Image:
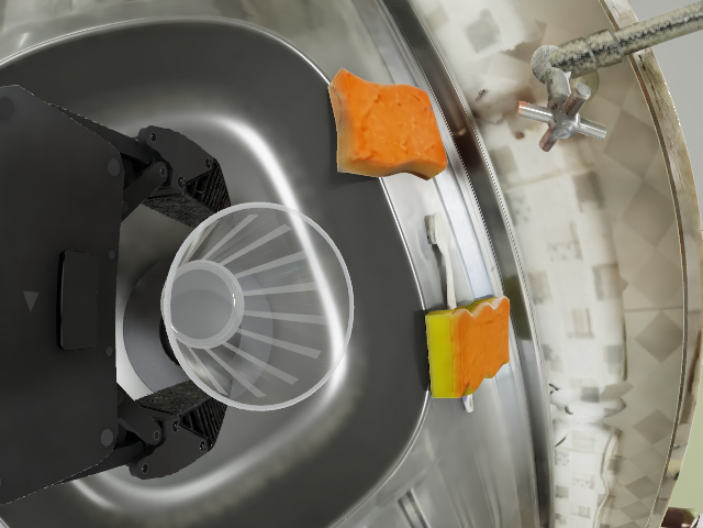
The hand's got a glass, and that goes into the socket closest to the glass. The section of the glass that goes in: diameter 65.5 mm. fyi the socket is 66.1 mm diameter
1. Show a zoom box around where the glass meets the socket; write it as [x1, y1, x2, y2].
[100, 160, 350, 410]
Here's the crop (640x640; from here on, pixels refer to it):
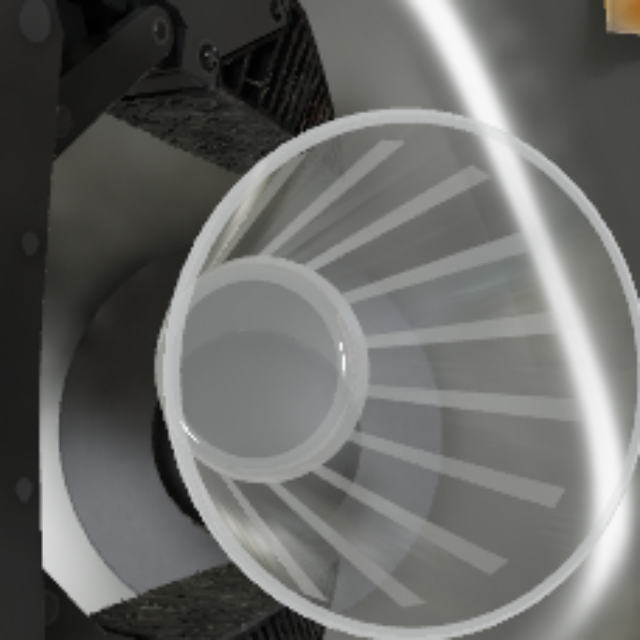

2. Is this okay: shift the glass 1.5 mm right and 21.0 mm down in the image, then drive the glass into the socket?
No. Tilt the glass's tail end 3.7 degrees left, pivoting on its leading end. Then make that move, and push it straight in.

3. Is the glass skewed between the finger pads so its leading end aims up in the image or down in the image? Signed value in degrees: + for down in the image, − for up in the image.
0.5
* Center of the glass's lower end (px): (256, 369)
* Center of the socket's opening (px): (258, 439)
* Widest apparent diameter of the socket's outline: 218 px
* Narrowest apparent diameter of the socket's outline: 208 px
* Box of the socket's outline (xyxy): [151, 329, 361, 547]
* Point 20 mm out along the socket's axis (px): (270, 444)
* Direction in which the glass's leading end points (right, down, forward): [-0.63, 0.10, 0.77]
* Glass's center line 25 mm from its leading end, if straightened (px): (271, 369)
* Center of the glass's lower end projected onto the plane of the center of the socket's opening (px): (254, 369)
